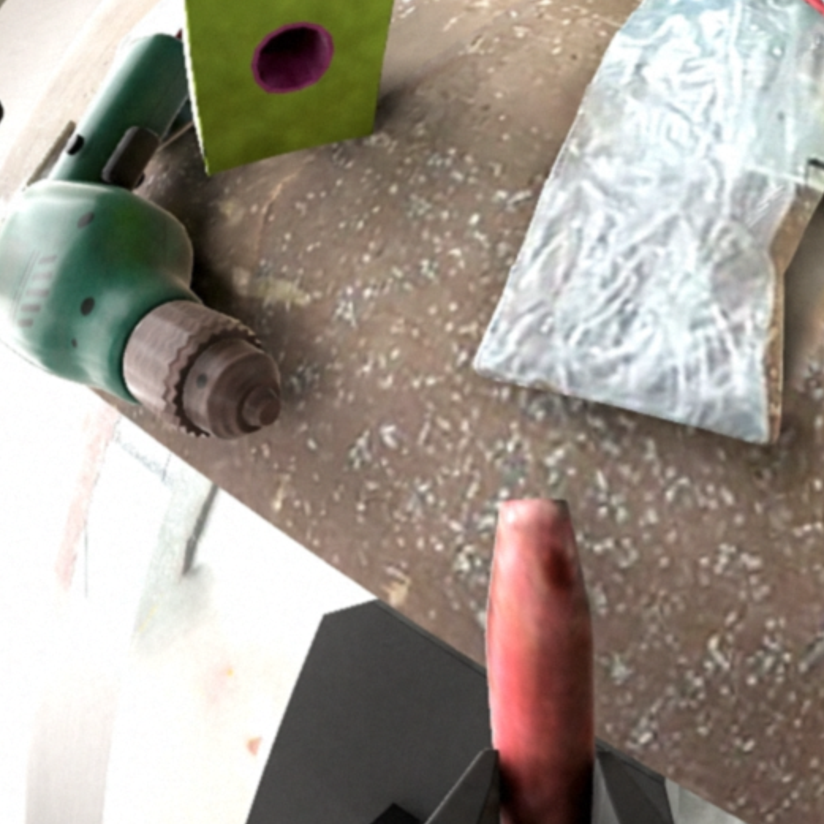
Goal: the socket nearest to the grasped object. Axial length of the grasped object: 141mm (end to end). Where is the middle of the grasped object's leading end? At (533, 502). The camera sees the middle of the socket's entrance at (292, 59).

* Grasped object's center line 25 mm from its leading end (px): (537, 637)
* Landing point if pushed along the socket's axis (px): (313, 63)
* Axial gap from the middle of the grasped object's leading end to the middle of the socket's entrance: 145.0 mm
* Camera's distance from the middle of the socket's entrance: 19.0 cm

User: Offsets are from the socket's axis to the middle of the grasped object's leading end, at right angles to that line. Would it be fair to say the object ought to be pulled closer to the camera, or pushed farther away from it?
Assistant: pulled

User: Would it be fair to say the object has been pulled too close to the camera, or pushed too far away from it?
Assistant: pushed

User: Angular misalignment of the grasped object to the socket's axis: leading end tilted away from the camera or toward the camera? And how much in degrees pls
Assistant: 3 degrees toward
